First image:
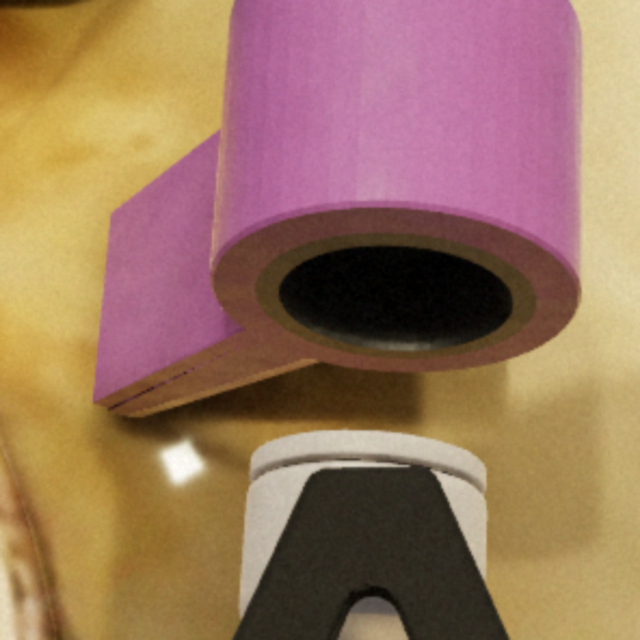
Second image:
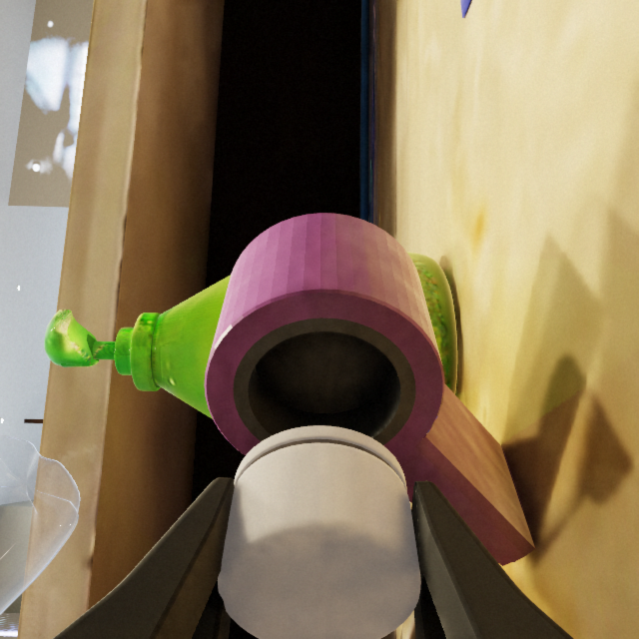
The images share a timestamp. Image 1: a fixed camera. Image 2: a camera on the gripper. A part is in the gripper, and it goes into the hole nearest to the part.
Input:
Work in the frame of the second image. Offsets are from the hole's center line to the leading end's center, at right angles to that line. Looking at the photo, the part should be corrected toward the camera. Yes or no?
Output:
Yes
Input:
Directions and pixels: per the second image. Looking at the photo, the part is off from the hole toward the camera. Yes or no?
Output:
No
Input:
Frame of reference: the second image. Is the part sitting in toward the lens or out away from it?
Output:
out
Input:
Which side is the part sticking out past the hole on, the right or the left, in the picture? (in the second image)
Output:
left
